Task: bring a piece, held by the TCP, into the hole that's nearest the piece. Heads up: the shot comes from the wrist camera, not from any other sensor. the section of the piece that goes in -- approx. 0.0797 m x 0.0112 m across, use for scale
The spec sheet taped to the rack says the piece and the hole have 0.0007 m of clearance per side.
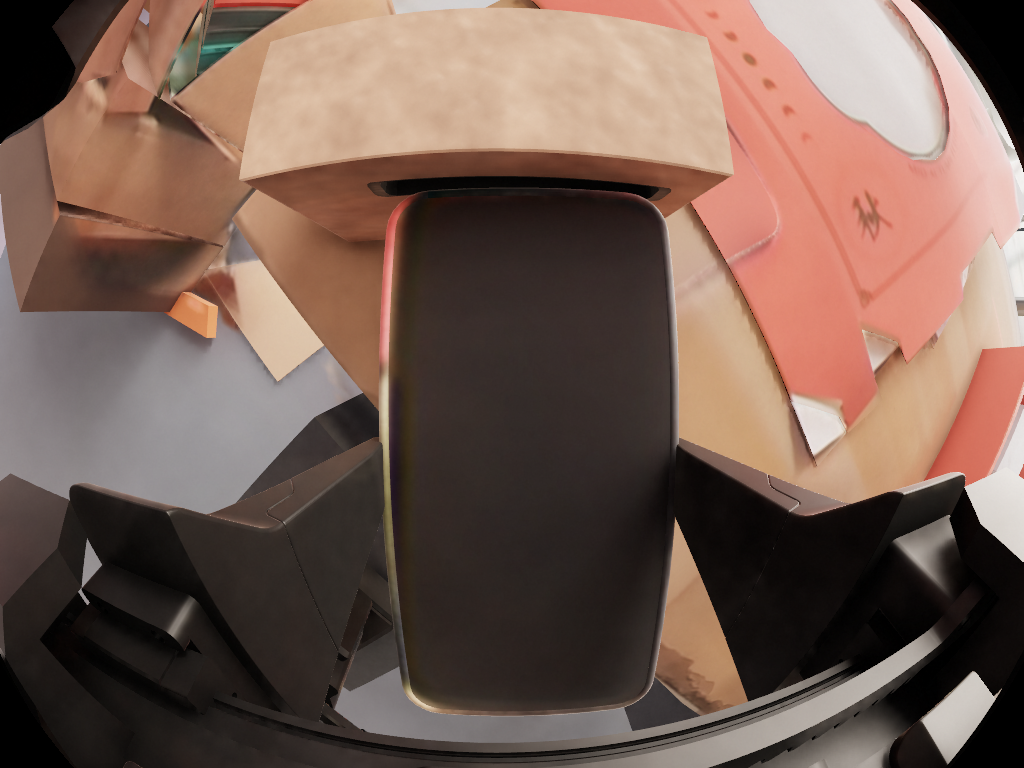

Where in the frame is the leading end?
[527, 193]
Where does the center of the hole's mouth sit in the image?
[521, 184]
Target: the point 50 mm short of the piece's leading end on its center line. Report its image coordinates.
[530, 365]
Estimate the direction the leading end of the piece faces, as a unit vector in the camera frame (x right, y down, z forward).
[-0.01, -1.00, 0.03]
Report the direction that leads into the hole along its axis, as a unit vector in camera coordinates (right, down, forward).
[0.00, -0.99, -0.13]
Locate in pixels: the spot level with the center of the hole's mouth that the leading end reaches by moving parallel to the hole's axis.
[527, 185]
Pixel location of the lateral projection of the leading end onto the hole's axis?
[521, 193]
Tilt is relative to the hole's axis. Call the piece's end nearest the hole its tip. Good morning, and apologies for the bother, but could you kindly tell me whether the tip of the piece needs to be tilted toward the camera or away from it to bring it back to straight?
Toward
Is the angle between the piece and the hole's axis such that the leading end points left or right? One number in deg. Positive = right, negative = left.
-1
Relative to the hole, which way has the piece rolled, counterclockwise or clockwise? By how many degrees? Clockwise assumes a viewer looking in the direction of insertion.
counterclockwise, 2°
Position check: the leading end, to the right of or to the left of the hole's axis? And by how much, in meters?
right, 0.0019 m
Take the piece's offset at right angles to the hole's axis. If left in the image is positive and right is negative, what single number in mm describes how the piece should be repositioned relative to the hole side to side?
+1.9 mm
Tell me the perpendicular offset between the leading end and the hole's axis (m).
0.0019 m
